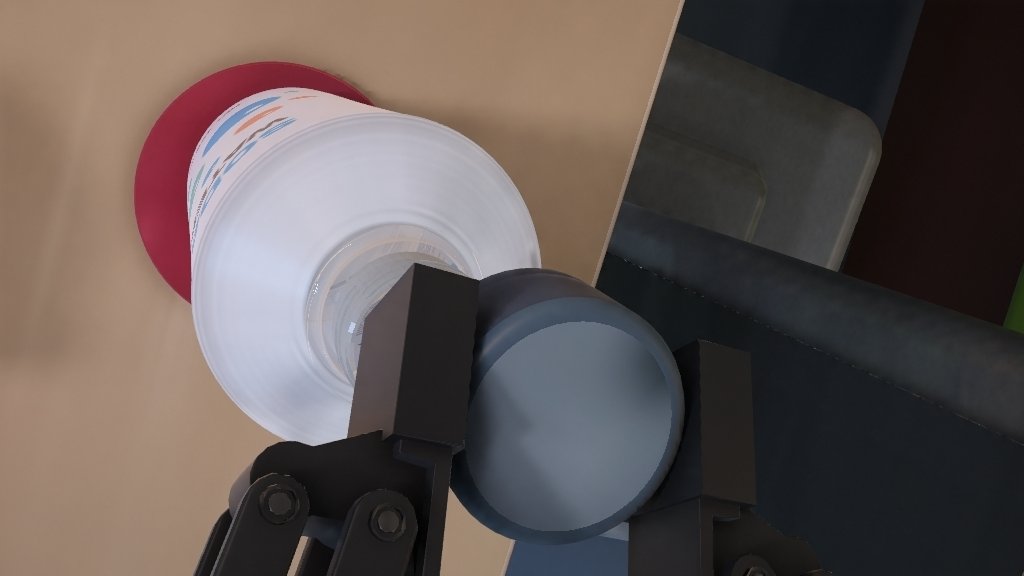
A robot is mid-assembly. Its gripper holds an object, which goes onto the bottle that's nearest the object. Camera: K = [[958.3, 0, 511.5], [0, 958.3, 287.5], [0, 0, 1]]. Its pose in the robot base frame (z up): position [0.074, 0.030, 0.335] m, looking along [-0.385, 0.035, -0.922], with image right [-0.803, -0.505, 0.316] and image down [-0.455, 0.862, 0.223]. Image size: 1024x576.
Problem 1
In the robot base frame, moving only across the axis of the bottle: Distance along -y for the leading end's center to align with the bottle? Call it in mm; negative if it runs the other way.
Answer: -5.5
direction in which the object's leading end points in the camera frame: [-0.30, -0.21, 0.93]
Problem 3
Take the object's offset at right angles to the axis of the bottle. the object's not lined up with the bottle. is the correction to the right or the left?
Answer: to the left
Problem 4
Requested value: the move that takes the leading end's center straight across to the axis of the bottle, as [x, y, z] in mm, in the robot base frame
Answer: [4.9, 5.5, 0.0]
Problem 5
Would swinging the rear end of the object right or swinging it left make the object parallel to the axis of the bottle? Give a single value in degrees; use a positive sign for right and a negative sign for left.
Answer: 0.8
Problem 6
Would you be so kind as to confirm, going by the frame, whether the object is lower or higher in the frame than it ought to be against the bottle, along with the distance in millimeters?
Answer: Higher, 2.0 mm
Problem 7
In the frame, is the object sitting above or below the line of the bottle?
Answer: Above
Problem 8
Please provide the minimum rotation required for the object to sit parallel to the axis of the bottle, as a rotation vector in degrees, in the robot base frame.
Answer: [0, -1, 0]
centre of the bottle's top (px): (426,348)
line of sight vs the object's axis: 25.7°
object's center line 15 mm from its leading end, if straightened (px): (565,422)
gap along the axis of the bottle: 24.9 mm
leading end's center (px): (523,382)
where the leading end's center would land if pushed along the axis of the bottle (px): (470,331)
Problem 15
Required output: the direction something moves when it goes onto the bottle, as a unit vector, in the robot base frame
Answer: [0.00, 0.00, -1.00]
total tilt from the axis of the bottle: 1.1°
